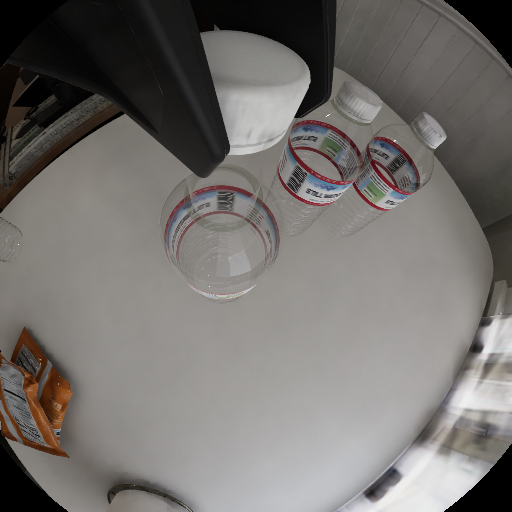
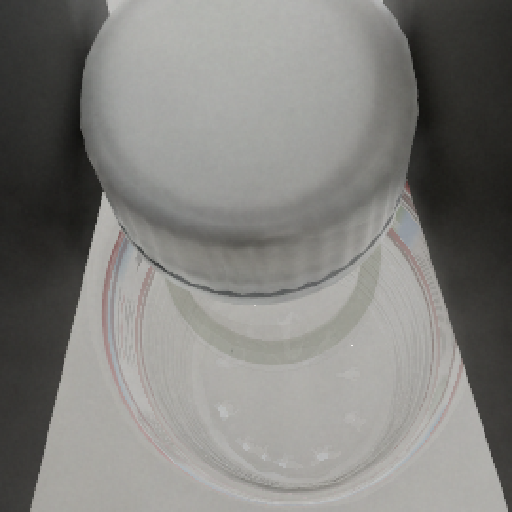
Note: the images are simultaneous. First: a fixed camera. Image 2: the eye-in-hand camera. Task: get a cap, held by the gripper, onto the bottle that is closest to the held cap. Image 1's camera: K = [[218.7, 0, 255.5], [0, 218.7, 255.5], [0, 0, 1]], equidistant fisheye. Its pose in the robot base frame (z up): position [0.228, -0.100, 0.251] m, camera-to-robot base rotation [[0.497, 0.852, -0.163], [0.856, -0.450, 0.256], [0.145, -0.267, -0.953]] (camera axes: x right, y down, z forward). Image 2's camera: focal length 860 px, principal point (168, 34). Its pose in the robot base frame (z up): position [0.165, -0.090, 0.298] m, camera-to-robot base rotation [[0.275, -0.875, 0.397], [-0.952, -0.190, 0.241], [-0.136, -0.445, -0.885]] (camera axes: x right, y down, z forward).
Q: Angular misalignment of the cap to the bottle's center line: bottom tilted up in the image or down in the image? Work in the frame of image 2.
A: down
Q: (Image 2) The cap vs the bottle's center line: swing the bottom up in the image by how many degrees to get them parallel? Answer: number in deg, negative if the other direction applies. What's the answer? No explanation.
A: 6
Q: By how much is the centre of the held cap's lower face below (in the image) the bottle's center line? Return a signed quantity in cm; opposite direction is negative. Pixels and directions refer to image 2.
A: -0.01
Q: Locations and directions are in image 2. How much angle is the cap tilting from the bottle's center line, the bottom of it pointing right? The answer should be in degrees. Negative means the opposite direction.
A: 0
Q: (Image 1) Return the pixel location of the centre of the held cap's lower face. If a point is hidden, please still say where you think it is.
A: (228, 107)
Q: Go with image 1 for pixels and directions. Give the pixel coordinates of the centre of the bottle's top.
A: (223, 193)
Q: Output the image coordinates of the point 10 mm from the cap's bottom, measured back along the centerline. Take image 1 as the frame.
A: (235, 72)
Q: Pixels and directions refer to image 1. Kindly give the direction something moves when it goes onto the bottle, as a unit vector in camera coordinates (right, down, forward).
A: [-0.14, 0.27, 0.95]
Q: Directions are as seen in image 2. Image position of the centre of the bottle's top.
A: (268, 246)
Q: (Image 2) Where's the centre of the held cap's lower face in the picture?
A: (252, 153)
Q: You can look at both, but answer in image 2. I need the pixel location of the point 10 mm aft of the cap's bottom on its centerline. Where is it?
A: (247, 103)
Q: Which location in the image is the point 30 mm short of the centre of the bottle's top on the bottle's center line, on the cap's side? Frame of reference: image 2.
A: (259, 180)
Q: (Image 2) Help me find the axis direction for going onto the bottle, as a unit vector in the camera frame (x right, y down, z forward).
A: [0.14, 0.44, 0.89]
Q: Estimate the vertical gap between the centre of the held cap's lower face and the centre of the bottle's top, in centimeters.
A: 3.84
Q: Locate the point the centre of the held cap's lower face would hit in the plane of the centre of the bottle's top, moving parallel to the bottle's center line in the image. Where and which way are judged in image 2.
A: (266, 245)
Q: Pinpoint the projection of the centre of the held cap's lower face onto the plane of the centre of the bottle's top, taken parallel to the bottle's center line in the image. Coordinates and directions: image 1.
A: (224, 193)
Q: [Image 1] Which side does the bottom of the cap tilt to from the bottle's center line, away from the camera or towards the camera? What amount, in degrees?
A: 5° away
